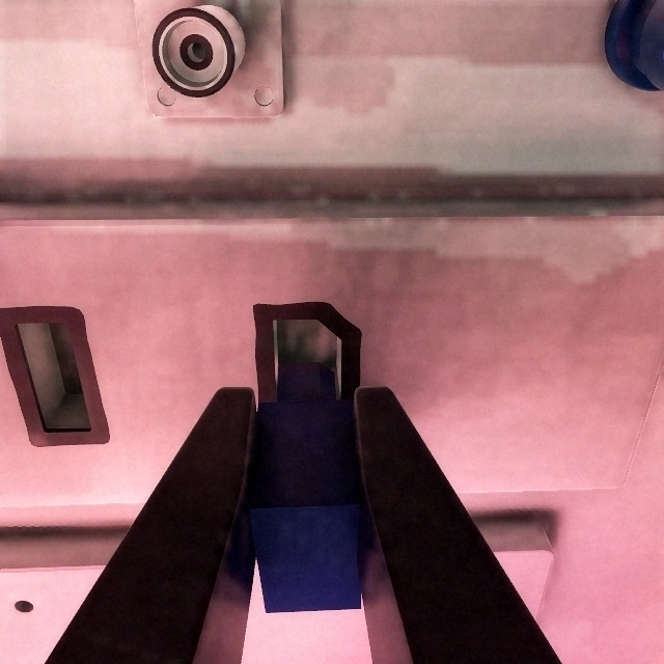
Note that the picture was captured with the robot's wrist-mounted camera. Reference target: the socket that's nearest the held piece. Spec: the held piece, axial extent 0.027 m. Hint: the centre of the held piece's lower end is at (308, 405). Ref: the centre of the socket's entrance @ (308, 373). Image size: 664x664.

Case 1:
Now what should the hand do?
Tilt the held piece's rear end 7° towards the camera, pivoting on its leading end. Move the held piece 4.3 mm towards the camera. Then slide it straight in.

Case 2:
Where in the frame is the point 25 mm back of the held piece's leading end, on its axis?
(309, 552)

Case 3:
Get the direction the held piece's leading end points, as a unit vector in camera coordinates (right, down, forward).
[-0.04, -0.60, 0.80]

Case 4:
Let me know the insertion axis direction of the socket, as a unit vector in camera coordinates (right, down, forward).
[-0.05, -0.49, 0.87]

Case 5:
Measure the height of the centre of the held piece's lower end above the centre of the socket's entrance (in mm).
2.1 mm

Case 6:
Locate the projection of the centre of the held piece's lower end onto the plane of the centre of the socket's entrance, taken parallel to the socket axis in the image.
(308, 397)

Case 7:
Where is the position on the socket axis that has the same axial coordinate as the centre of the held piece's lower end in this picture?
(308, 381)

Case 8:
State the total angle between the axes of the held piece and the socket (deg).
8°
